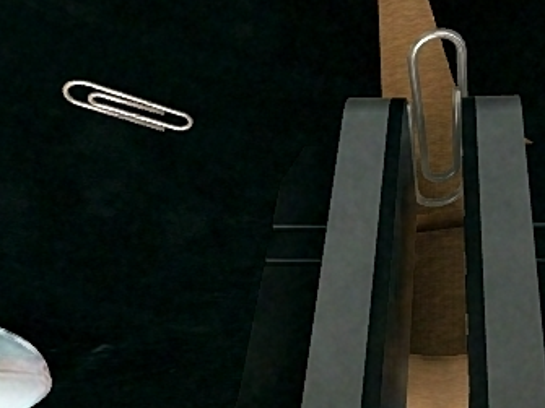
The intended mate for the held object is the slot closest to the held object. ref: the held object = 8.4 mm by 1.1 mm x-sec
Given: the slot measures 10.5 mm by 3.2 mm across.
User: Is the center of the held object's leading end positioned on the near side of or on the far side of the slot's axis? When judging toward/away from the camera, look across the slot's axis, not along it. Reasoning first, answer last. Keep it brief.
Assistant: Leading end at [441, 204], slot at [441, 220]
Gap along the axis ≈ 8.5 mm
Pushed straight in, it lands at [442, 235]
Its miss has a component of 15.1 px to the near side
Scale that way ≈ 5.46 px/mm
Offset = 15.1 / 5.46 = 2.8 mm
Answer: Near side

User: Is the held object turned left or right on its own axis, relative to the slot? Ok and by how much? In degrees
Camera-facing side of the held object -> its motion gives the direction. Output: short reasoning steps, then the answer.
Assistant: Across its leading end, its midline runs from [419, 209] to [463, 199]
Matched to the slot, that would run from [419, 207] to [463, 201]
So it's rolled about 7° right
Answer: Right, 7 degrees

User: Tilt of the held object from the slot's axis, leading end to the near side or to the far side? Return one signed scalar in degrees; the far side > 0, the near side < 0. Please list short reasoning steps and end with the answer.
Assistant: If it were straight, the held object would be seen about 35° from end-on
It's seen about 40° from end-on
Its rear end leans 40 - 35 = 5° to the far side, so its leading end points to the near side
Answer: -5

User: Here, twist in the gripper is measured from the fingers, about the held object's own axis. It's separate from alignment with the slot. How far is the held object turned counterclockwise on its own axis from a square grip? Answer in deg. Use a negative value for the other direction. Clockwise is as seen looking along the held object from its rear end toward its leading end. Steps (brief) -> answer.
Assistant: Across its leading end, its midline runs from [419, 209] to [463, 199]
Square in the fingers, that would run from [419, 204] to [464, 204]
So it's rolled about 16° counterclockwise
Answer: 16
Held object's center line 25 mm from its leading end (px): [433, 61]
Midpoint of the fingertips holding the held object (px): [436, 189]
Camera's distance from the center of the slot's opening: 9.9 cm
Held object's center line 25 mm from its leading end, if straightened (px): [437, 75]
